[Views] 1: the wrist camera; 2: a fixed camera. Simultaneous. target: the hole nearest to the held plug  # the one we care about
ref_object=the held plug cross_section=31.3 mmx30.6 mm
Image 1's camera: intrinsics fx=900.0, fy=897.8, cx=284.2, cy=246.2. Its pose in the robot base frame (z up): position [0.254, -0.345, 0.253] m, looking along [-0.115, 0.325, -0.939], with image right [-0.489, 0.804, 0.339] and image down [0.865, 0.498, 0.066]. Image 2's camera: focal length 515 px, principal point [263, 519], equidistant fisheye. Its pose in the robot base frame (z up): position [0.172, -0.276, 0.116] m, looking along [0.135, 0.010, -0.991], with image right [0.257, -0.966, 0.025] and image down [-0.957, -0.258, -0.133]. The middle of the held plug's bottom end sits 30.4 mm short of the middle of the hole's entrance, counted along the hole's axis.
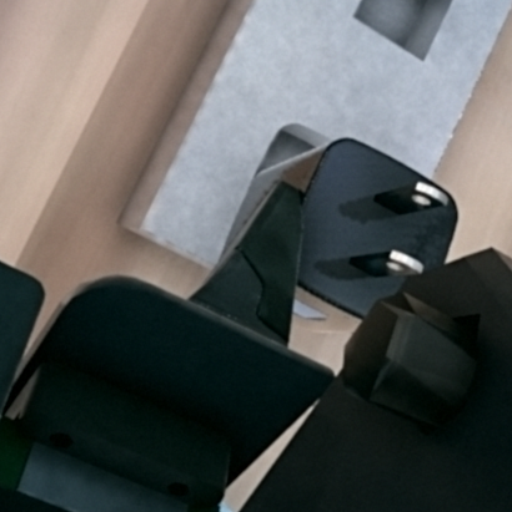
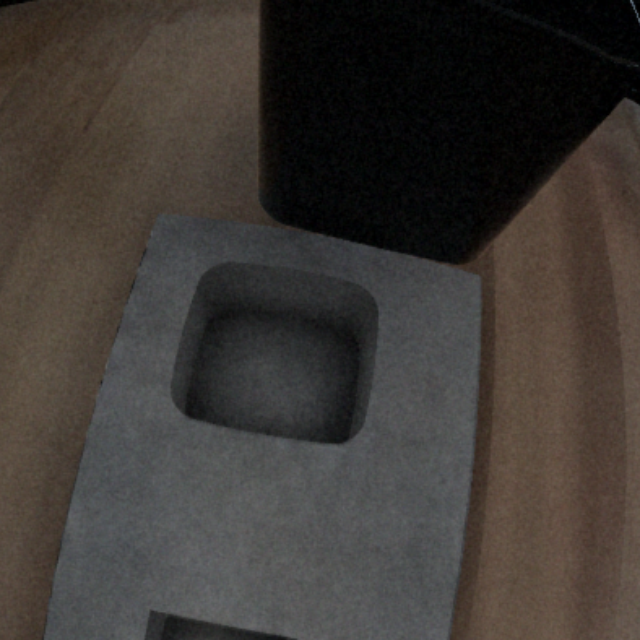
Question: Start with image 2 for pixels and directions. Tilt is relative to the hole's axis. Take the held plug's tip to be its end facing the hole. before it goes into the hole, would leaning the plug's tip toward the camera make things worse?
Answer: no
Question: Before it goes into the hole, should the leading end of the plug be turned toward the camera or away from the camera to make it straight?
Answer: toward
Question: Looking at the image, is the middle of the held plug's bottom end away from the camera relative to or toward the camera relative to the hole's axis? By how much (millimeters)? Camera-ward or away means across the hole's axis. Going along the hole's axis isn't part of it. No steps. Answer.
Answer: Away, 17 mm
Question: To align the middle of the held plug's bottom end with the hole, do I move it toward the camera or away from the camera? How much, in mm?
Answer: Toward, 17 mm
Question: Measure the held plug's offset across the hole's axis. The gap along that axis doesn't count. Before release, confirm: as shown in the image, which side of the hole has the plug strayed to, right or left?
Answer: Right
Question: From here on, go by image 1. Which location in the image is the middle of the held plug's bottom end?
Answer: [293, 250]
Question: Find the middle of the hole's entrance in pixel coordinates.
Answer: [311, 200]
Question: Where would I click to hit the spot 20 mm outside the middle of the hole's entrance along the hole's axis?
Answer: [342, 201]
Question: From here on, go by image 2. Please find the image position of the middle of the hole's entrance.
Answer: [278, 344]
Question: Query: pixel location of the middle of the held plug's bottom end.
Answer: [381, 160]
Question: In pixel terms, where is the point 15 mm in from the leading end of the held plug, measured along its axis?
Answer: [408, 87]
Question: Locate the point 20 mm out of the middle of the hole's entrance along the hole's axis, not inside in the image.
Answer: [286, 279]
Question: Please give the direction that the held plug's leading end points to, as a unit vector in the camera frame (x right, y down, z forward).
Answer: [-0.01, -0.02, 1.00]
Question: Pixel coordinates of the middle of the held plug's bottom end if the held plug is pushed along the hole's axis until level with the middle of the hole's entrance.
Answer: [346, 277]
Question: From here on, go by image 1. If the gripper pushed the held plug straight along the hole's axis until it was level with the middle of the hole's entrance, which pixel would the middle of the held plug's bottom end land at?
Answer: [252, 242]
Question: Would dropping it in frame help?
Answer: No
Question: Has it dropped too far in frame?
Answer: Yes
